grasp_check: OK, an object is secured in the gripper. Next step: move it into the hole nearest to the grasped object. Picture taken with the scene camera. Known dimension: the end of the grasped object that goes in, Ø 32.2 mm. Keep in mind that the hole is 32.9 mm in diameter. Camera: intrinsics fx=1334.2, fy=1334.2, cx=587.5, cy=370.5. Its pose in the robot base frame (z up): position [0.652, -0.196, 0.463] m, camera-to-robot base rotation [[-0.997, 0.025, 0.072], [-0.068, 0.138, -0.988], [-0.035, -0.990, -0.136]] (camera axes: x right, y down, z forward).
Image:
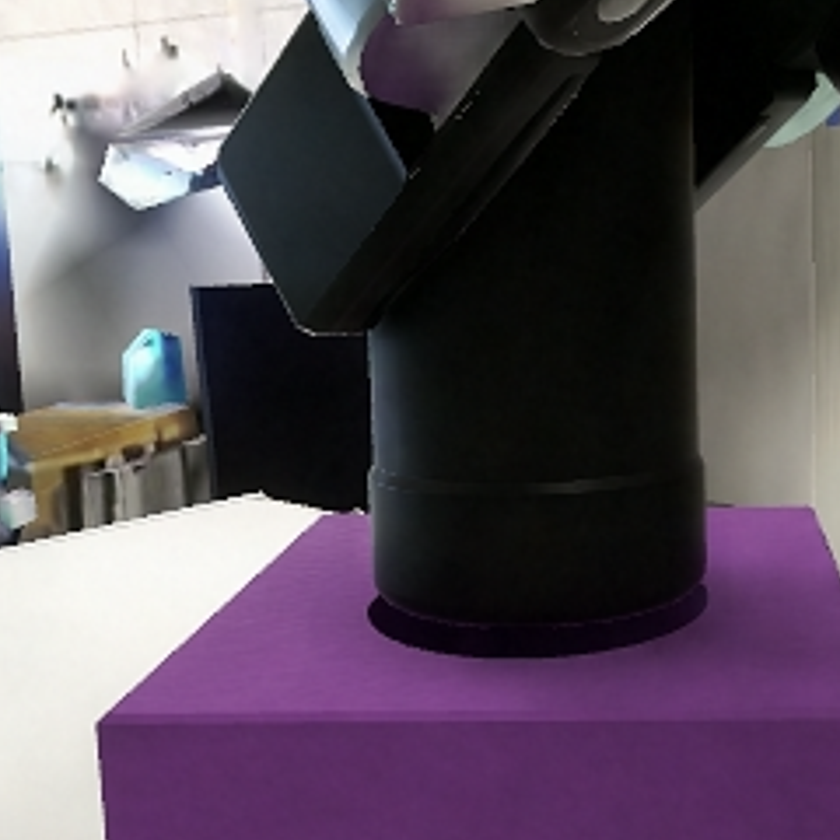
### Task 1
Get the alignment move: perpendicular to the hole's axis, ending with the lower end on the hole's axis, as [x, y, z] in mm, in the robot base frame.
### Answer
[0.3, -0.2, 0.0]
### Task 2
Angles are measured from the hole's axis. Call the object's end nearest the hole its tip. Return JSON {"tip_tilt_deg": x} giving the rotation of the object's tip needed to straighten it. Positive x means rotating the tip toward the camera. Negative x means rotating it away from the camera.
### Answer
{"tip_tilt_deg": -3}
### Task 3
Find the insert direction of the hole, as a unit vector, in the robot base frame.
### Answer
[0.00, 0.00, -1.00]
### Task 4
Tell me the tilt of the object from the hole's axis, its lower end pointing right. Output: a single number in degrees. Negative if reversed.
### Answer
-1
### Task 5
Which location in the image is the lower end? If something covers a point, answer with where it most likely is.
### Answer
x=541, y=589
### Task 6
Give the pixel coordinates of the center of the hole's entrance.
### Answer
x=539, y=599
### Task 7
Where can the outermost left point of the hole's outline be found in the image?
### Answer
x=367, y=607
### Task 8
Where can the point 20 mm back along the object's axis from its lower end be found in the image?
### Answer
x=535, y=381
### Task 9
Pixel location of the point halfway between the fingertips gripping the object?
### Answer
x=415, y=261
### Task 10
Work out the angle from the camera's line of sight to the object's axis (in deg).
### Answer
76°
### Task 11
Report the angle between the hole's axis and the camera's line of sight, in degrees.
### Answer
73°
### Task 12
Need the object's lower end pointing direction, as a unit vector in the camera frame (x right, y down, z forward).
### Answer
[0.03, 1.00, 0.08]
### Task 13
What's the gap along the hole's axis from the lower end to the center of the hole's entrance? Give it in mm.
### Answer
1.0 mm
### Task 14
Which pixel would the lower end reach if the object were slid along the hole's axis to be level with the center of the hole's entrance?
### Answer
x=541, y=599
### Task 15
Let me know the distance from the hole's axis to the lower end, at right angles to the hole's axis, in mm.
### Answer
0.3 mm
